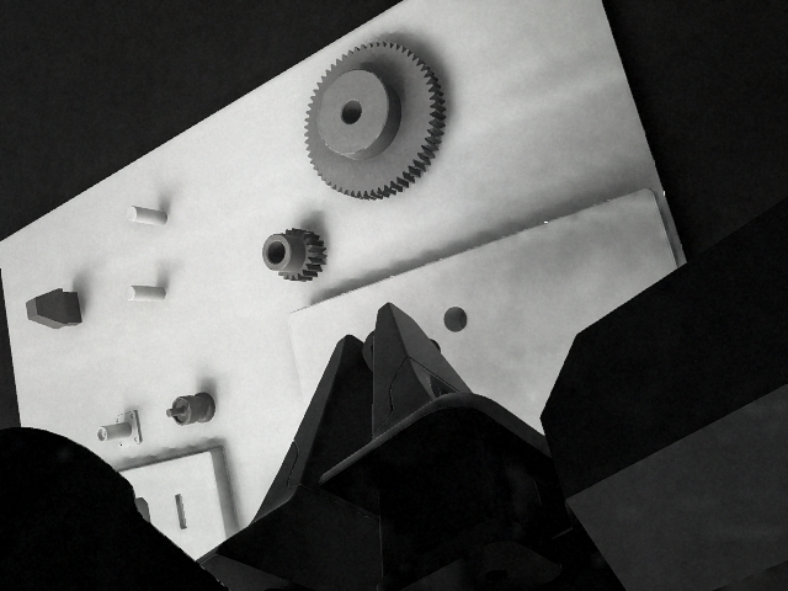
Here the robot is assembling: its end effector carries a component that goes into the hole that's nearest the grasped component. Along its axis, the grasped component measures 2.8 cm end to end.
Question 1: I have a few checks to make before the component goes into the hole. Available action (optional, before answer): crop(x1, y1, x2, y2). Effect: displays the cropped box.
crop(400, 270, 530, 400)
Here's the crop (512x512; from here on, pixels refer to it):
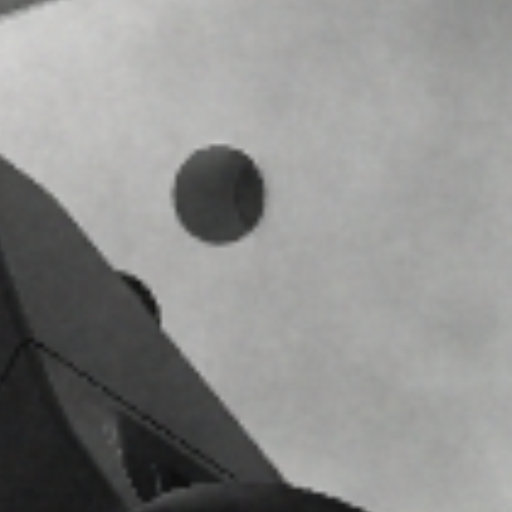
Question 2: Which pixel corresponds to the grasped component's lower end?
[114, 321]
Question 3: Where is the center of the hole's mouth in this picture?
[218, 194]
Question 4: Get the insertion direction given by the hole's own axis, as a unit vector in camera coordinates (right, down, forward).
[0.49, 0.03, 0.87]
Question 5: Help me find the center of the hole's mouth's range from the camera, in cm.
22.1 cm
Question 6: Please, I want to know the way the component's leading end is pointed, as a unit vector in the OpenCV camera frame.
[0.50, 0.09, 0.86]
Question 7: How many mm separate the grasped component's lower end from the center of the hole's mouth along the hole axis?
33.4 mm
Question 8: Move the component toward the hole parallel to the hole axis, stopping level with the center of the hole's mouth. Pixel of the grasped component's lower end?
[278, 303]
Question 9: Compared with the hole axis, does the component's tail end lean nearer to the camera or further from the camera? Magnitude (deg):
Can't tell exactly from this view: somewhere between 4° nearer and 28° further. A closer look or another angle would help.
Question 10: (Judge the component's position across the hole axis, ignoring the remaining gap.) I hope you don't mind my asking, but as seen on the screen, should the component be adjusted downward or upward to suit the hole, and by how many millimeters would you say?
Upward, 10.3 mm
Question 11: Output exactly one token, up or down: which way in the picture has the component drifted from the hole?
down
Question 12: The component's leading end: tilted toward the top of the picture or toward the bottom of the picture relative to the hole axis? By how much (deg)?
Can't tell exactly from this view: probably between 17° up and 16° down. A closer look or another angle would help.
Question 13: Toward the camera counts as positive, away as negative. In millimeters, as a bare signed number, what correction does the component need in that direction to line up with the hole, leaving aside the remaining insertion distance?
-5.2
